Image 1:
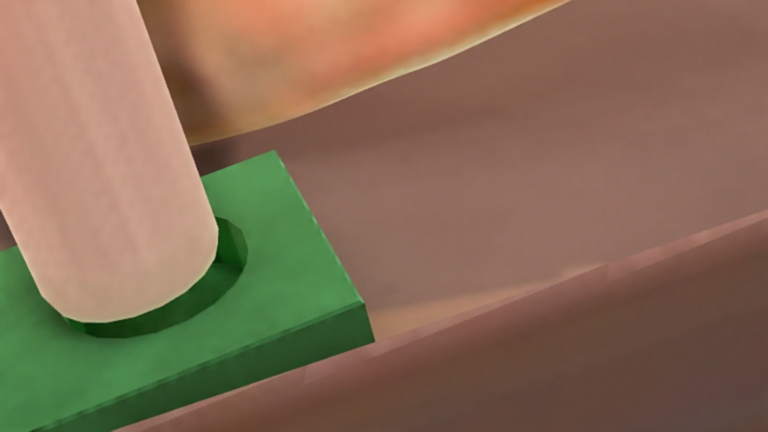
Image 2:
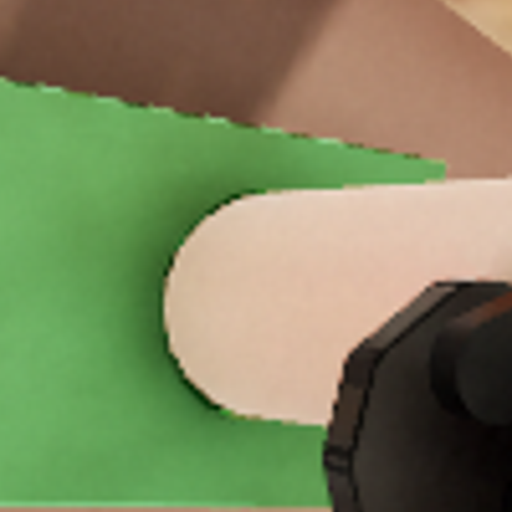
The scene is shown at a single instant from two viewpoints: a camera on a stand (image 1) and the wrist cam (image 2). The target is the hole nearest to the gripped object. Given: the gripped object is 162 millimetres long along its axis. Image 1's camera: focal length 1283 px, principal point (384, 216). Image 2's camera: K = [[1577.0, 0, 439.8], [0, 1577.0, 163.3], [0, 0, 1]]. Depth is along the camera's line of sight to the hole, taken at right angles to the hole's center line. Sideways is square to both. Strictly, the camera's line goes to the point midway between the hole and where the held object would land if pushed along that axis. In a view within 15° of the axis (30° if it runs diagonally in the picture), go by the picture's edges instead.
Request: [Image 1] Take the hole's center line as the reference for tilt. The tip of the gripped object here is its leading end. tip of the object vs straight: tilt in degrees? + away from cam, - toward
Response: -3.0°

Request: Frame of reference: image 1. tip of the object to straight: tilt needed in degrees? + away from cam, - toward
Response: +3.0°
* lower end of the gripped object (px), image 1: (134, 268)
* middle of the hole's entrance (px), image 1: (153, 272)
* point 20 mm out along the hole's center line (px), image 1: (120, 189)
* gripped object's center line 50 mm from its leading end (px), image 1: (37, 34)
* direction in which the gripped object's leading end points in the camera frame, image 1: [0.22, 0.81, 0.54]
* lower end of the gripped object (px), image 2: (259, 304)
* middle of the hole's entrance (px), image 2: (267, 304)
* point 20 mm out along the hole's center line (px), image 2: (343, 314)
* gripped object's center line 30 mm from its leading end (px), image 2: (379, 308)
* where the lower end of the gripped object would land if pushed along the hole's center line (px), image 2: (250, 303)
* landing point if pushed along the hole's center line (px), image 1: (138, 278)

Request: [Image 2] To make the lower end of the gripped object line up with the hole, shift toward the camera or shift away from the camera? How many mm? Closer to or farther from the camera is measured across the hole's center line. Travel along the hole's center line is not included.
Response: away, 3.0 mm

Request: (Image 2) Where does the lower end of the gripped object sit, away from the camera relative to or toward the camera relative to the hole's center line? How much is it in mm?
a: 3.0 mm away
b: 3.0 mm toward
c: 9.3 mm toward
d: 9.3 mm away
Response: b
